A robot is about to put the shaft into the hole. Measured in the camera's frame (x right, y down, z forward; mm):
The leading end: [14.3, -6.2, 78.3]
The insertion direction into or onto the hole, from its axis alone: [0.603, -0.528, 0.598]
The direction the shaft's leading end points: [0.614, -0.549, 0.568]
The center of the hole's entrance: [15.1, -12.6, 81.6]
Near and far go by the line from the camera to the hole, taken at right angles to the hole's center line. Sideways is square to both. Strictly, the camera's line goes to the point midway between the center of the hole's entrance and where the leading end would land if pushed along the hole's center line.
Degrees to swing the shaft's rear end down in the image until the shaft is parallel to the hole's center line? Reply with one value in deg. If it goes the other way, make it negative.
0
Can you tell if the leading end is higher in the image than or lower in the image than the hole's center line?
lower
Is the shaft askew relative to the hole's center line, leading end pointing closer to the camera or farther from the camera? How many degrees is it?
2° closer
